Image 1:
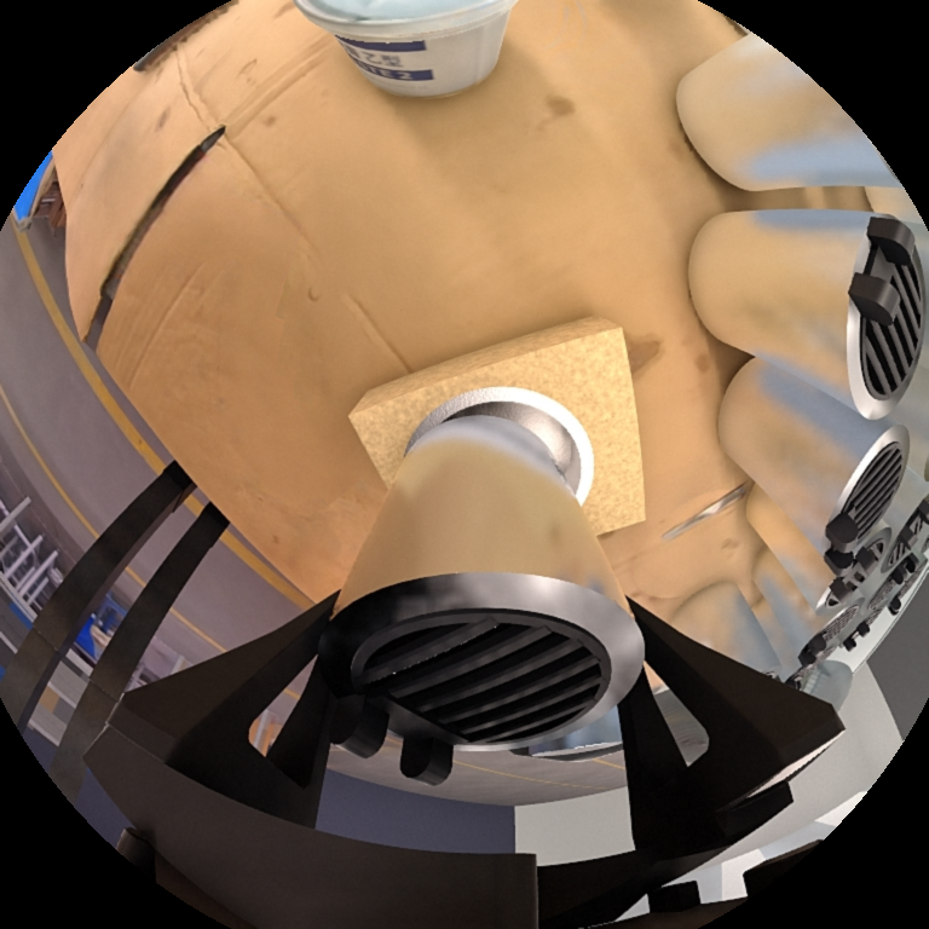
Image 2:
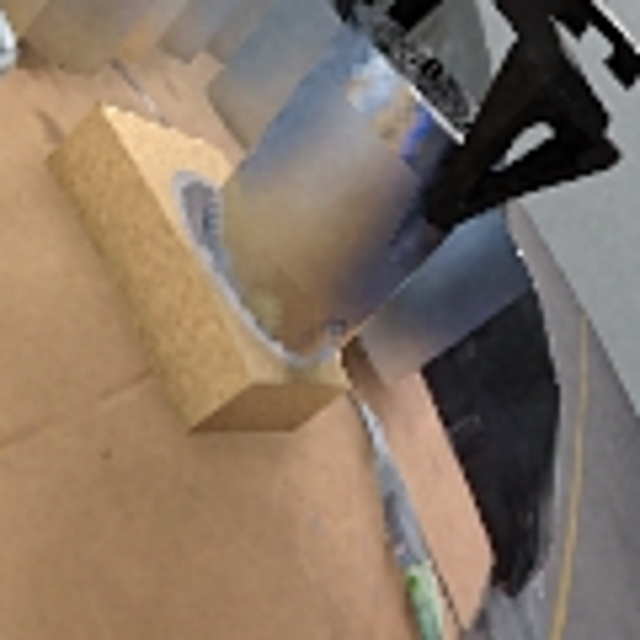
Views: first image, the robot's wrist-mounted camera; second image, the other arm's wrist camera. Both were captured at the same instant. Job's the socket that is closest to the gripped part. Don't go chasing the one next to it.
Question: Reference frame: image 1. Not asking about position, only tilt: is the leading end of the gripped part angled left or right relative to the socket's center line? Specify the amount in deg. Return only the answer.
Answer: Left, 1°
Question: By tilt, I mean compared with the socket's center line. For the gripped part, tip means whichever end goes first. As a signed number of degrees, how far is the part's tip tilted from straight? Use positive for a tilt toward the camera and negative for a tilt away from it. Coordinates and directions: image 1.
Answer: -9°
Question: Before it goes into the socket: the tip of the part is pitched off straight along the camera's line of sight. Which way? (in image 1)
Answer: Away from the lens
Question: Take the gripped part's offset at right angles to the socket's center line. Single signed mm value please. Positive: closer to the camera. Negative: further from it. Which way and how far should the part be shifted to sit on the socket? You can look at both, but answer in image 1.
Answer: 5
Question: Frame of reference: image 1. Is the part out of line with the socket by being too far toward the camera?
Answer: No
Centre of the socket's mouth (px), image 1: x=499, y=480
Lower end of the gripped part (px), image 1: x=479, y=497
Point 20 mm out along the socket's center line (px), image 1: x=501, y=504
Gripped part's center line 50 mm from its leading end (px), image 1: x=480, y=558
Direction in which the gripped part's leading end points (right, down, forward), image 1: [0.03, -0.38, 0.92]
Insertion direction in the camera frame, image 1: [0.03, -0.52, 0.86]
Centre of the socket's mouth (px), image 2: x=247, y=264
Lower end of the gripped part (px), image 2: x=272, y=276
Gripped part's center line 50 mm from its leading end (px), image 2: x=346, y=192
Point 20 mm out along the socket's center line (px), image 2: x=279, y=234
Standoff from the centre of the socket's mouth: 7 mm
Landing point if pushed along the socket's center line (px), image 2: x=261, y=287
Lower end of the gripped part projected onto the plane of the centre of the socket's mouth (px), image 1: x=479, y=488
